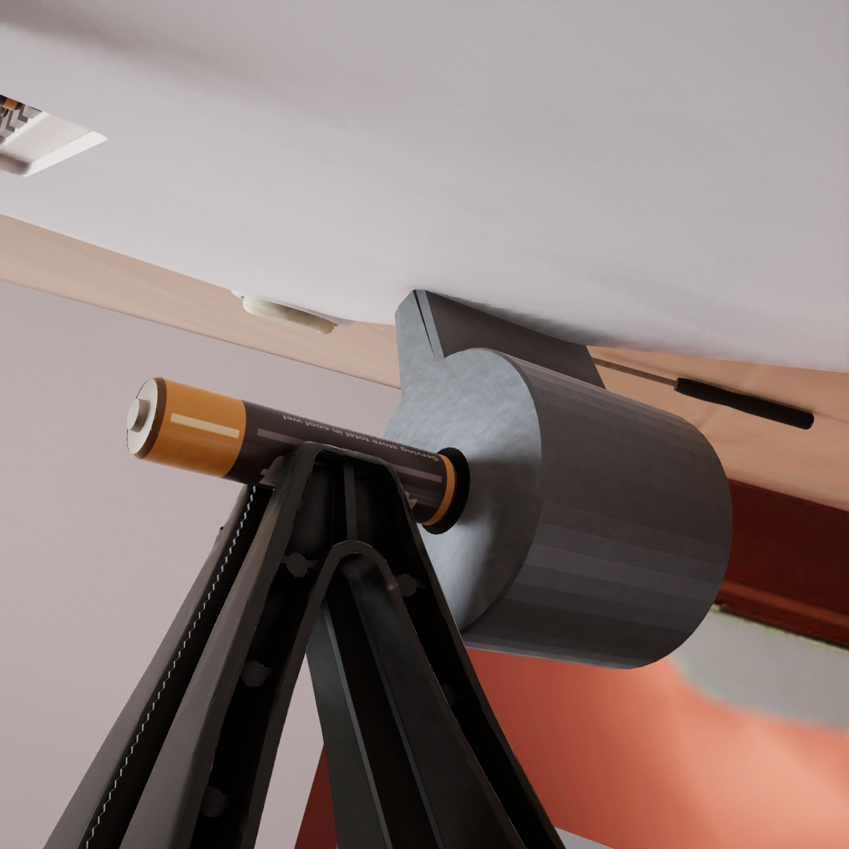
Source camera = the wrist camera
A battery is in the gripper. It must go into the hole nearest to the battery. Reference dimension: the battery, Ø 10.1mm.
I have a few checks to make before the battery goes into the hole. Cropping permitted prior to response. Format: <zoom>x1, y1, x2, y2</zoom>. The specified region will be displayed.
<zoom>230, 340, 630, 740</zoom>
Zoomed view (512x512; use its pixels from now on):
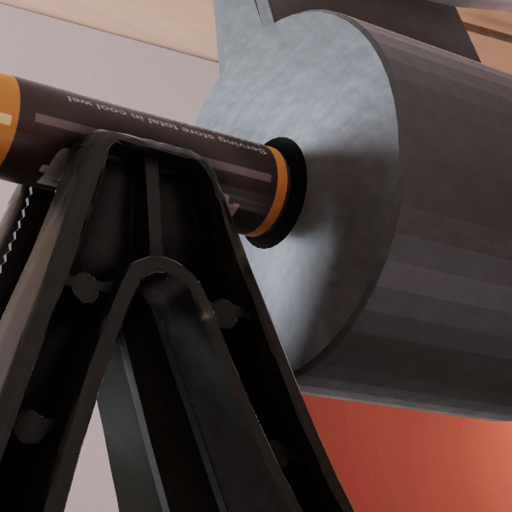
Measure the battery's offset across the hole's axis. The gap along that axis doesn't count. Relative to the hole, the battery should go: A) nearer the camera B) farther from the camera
B
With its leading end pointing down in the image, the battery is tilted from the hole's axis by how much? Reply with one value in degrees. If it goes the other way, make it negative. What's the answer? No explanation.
0
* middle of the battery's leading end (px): (266, 193)
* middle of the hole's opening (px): (271, 192)
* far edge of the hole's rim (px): (241, 184)
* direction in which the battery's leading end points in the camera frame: [0.81, 0.24, 0.54]
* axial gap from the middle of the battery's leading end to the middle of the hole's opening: 0.29 cm
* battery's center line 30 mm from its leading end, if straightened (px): (21, 132)
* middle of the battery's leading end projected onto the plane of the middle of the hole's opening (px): (287, 198)
